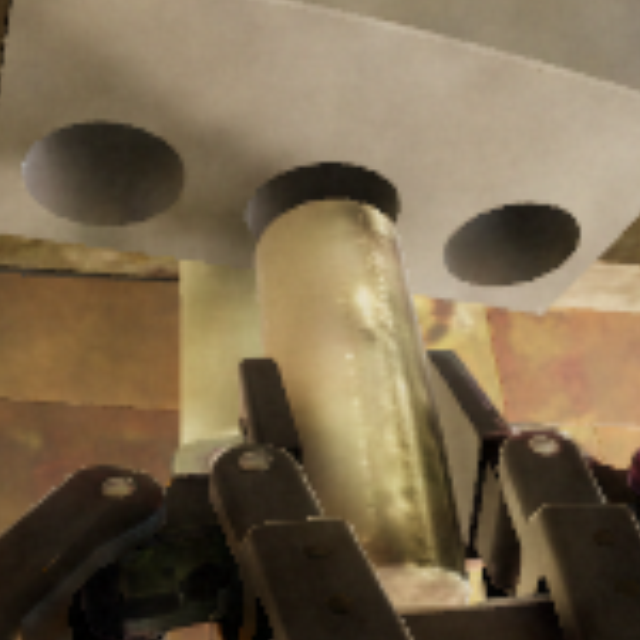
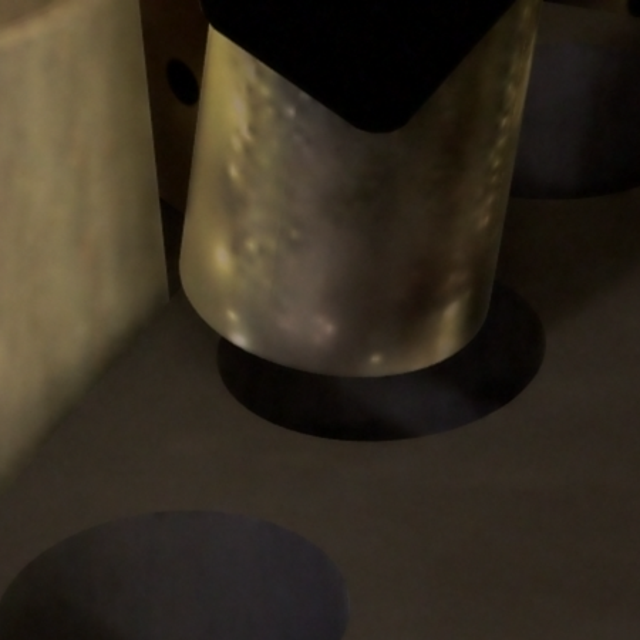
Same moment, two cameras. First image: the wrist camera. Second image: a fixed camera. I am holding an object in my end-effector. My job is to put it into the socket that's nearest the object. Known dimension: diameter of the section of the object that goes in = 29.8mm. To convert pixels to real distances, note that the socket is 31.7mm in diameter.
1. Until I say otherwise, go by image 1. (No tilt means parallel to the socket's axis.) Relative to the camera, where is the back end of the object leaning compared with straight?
Toward the camera
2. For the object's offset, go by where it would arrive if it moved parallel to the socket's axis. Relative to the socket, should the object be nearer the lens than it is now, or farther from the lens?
Nearer
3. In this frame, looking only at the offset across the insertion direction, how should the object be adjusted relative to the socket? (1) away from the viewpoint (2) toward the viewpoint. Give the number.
2
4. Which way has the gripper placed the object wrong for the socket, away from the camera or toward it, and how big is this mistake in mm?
Away from the camera, 4.1 mm.
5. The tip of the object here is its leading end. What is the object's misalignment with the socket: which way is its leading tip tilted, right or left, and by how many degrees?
Left, 3 degrees
